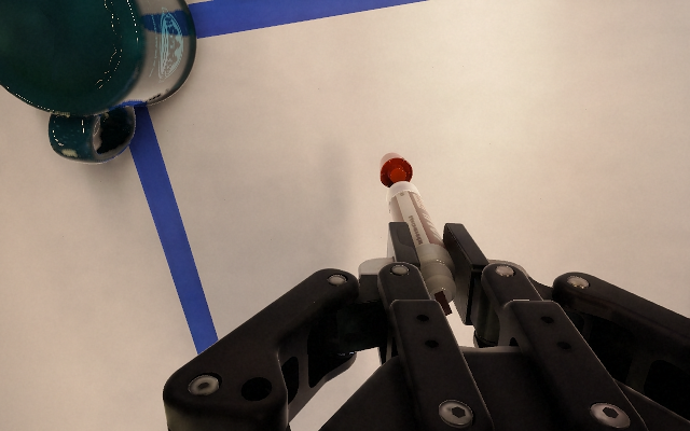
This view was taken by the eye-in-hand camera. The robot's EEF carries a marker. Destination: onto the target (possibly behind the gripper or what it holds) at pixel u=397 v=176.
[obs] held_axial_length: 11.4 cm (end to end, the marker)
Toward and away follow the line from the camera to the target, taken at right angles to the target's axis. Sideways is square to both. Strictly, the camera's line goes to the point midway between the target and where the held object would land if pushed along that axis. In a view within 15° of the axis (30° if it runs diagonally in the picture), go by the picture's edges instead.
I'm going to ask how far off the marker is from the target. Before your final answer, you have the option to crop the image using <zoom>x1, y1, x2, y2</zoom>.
<zoom>360, 130, 470, 240</zoom>
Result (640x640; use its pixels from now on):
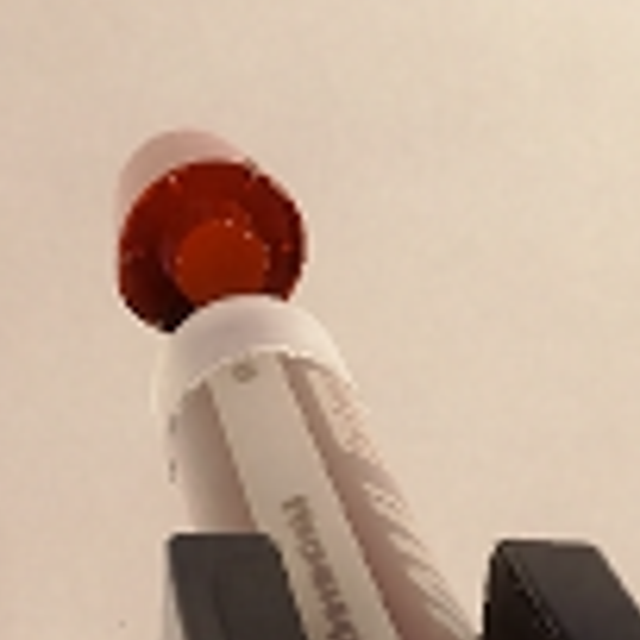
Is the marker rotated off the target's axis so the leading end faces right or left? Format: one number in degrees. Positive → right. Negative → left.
+1.5
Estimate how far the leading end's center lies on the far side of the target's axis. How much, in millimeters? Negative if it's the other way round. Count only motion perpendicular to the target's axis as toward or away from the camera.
+9.0
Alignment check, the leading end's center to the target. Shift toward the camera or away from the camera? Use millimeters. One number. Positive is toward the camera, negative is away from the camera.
+9.0
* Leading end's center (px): (246, 386)
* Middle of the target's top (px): (220, 267)
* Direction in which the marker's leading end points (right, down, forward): [0.00, -0.35, 0.94]
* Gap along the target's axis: 8.3 mm
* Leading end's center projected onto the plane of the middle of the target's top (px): (234, 360)
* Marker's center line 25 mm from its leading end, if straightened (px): (289, 476)
